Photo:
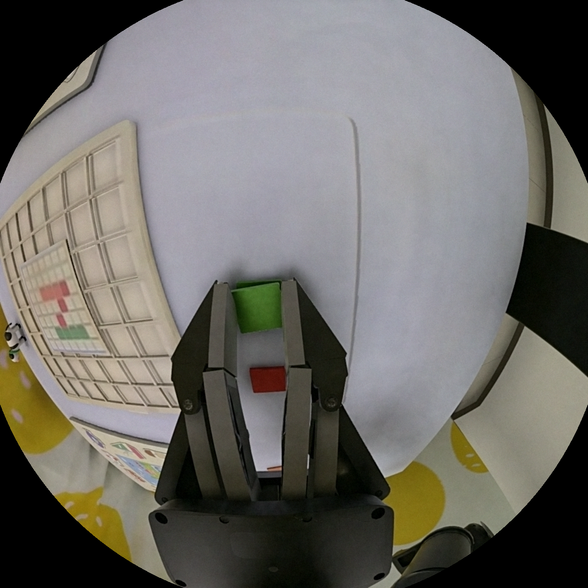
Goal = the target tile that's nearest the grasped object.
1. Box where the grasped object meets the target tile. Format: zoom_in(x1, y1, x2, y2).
zoom_in(210, 260, 310, 360)
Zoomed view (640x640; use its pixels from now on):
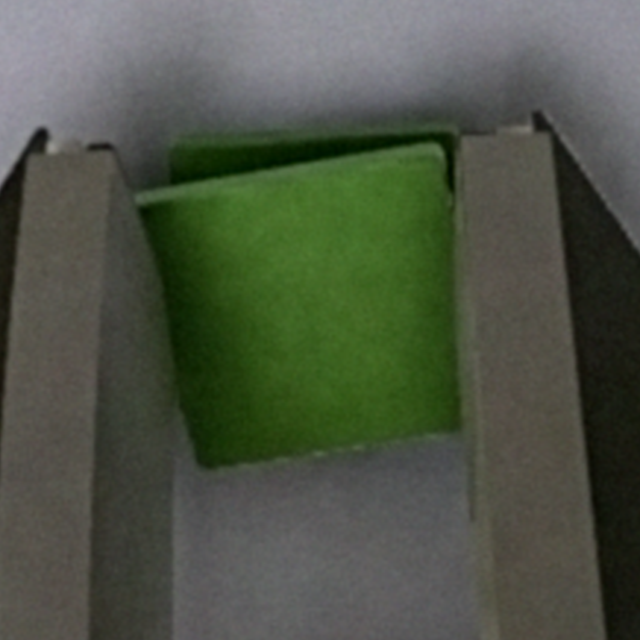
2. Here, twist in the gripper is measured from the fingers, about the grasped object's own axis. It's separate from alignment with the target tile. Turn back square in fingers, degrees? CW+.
+8°
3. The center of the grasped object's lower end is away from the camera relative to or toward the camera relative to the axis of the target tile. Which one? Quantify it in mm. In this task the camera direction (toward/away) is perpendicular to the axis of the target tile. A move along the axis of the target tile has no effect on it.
2.0 mm toward
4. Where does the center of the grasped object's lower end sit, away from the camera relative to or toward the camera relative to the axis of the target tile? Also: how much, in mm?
2.0 mm toward
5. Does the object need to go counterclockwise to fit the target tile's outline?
No
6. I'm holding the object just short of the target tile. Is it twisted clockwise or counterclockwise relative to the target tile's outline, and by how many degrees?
Counterclockwise, 8 degrees.
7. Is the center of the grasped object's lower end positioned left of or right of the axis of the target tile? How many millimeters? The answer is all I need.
0.6 mm left
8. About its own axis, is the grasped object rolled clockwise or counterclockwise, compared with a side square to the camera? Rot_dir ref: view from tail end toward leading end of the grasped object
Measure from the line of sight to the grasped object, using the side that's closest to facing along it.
Counterclockwise
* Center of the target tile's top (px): [321, 271]
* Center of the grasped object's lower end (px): [313, 306]
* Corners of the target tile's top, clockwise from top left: [165, 144], [460, 130], [467, 387], [195, 400]
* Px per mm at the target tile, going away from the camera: 9.9
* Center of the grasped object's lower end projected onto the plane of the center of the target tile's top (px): [316, 251]
